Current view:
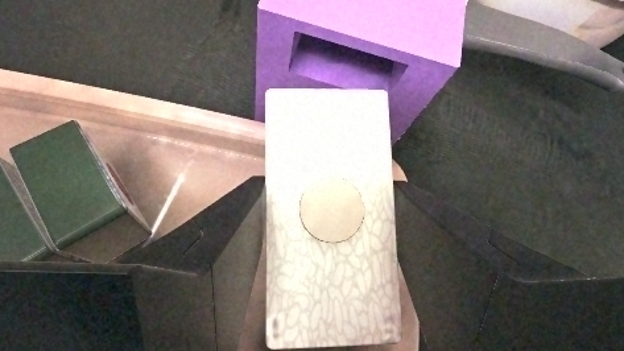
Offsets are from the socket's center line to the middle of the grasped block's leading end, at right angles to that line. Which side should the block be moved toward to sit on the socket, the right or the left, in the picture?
right

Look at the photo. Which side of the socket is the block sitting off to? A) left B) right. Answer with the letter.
A

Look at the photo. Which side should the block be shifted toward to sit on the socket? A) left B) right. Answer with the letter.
B

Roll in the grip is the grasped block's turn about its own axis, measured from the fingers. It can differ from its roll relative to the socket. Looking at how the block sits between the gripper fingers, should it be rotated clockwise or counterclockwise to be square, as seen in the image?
Counterclockwise

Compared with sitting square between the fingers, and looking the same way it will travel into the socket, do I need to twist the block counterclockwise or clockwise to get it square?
counterclockwise

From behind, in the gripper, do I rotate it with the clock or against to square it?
against

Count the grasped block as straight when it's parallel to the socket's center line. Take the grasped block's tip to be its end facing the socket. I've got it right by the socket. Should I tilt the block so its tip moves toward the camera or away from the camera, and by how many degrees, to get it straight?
Tip away from the camera, 14°

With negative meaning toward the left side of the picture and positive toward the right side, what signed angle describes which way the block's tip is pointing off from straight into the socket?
-16°
